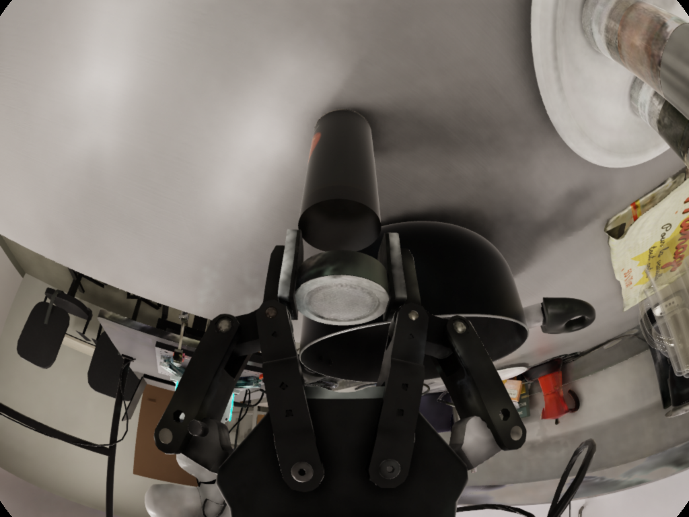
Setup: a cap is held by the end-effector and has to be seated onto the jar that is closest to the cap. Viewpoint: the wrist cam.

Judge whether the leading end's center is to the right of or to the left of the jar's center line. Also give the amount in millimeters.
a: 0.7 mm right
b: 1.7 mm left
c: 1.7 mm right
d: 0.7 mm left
c
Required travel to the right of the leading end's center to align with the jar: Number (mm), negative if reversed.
-1.7
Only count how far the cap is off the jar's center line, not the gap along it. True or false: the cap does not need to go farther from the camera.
True
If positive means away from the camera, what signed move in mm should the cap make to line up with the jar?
-4.1 mm
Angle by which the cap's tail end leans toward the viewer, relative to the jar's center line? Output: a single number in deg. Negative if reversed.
+4
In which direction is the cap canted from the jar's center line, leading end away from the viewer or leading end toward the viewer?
Away
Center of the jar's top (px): (339, 229)
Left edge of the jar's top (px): (297, 228)
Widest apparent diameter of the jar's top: 83 px
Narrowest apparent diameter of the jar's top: 54 px
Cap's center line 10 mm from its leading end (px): (341, 298)
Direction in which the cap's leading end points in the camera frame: [0.01, -0.78, 0.63]
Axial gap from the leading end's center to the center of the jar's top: 25.8 mm
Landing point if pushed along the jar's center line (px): (343, 234)
